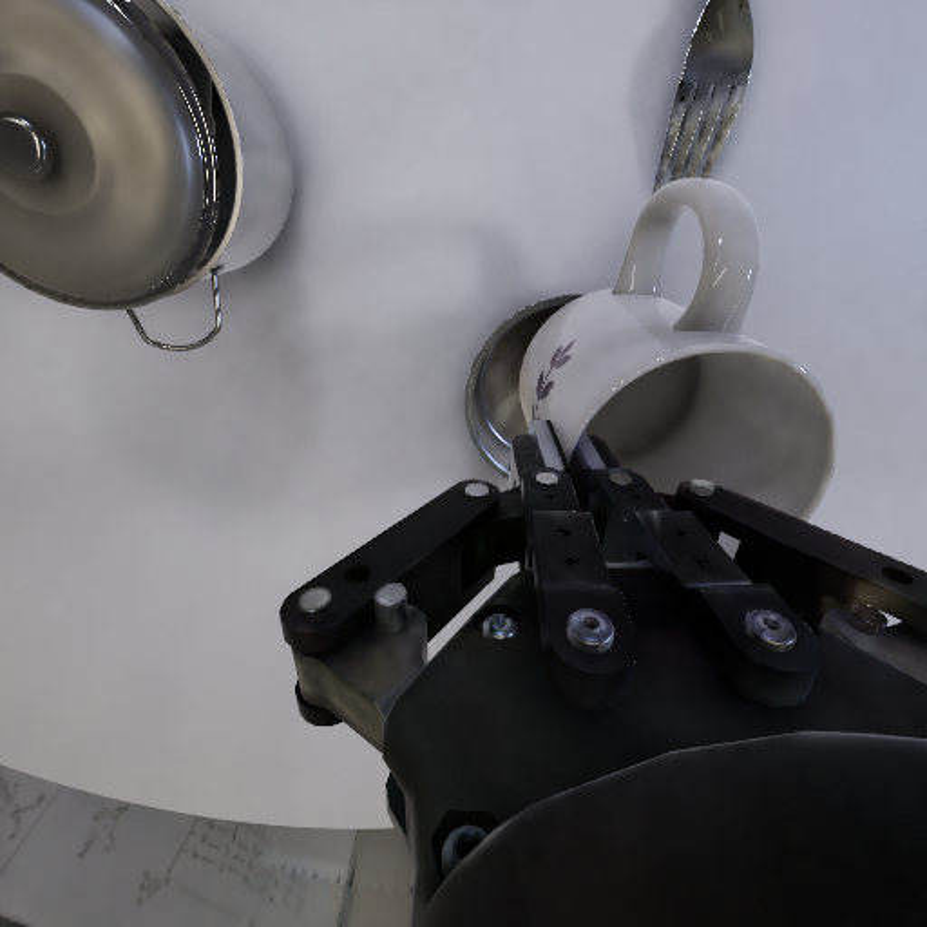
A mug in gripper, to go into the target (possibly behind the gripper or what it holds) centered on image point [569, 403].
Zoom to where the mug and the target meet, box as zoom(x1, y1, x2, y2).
zoom(407, 80, 927, 600)
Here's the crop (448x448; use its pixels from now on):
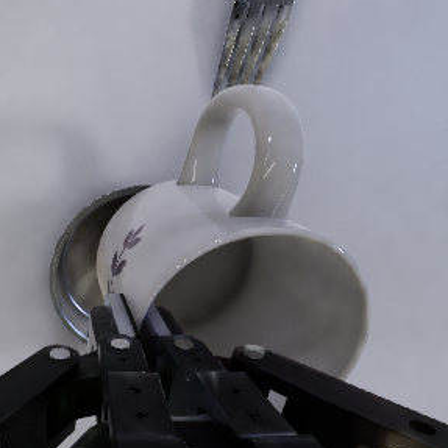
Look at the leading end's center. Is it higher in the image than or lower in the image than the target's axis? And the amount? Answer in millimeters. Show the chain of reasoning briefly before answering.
Leading end at (172, 259), target at (139, 278)
Gap along the axis ≈ 0.5 mm
Pushed straight in, it lands at (172, 259)
Its miss has a component of 19.2 px up in the image
Scale that way ≈ 1.77 px/mm
Offset = 19.2 / 1.77 = 10.8 mm
So: Higher, 10.8 mm
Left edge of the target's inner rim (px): (53, 279)
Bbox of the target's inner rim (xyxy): [54, 190, 225, 352]
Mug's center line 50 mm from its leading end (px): (203, 295)
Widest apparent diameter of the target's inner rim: 175 px
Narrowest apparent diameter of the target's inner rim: 156 px
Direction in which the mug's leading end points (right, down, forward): [-0.01, -0.45, 0.89]
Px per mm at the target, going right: 1.8
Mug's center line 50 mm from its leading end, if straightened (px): (203, 296)
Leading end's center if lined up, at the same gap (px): (139, 279)
